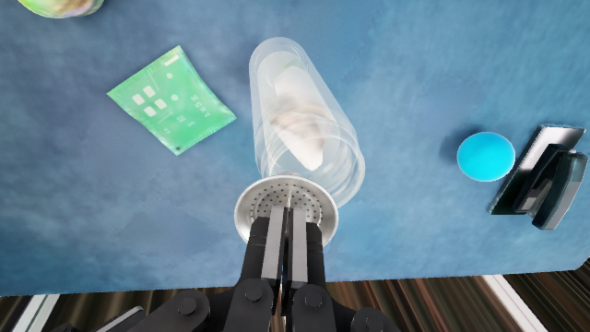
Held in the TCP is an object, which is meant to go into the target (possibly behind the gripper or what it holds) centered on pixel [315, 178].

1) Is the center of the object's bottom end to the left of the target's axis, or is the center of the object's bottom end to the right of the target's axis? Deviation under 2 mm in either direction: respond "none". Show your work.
Leading end at (288, 188), target at (315, 178)
Gap along the axis ≈ 4.9 mm
Pushed straight in, it lands at (287, 182)
Its miss has a component of 28.6 px to the left
Scale that way ≈ 1.87 px/mm
Offset = 28.6 / 1.87 = 15.3 mm
=> left

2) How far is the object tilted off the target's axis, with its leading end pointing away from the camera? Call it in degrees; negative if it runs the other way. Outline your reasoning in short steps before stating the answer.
Leading end at (288, 188)
10 mm back along its center line: (287, 199)
If it were straight, that would be at (290, 200)
The difference has a component of 2.2 px nearer to the camera
At about 1.55 px/mm, that's 2.2 / 1.55 = 1.4 mm
Its back end leans asin(1.4 / 10) = 8° that way, so its leading end points further from the camera
=> 8
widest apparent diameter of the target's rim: 91 px
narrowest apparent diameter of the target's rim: 72 px
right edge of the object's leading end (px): (308, 184)
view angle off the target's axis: 38 deg
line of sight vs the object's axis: 32 deg
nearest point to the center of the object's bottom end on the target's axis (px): (317, 184)
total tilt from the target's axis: 11 deg
